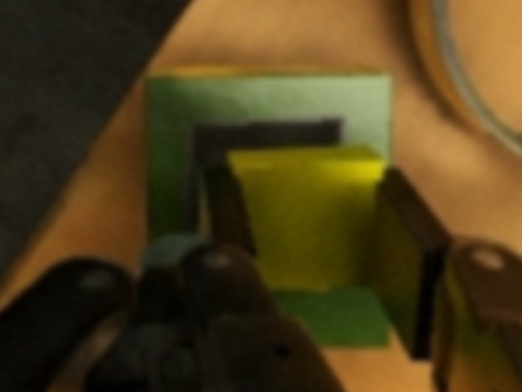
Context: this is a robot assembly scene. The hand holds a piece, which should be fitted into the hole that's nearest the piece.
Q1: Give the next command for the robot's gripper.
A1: Tilt the piece's rear end 2° left and 4° toward the top of the picture, pivoting on its leading end. Move the piece 5.7 mm left and 2.9 mm toward the top of the picture. Then slide it straight in.
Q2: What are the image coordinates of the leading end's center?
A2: (291, 204)
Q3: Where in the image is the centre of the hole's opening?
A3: (262, 186)
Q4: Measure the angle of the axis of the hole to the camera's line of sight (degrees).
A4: 13°
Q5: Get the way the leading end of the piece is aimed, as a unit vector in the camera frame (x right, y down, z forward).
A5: [0.02, -0.16, 0.99]
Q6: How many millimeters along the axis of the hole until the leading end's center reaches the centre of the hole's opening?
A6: Unclear when looking along the axis: roughly 0 to 17 mm. A look from the side would help.
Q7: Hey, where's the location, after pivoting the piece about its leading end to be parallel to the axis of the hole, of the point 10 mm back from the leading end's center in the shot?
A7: (298, 216)
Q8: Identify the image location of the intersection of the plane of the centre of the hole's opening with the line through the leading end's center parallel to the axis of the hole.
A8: (288, 200)
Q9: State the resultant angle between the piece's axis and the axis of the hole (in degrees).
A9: 5°
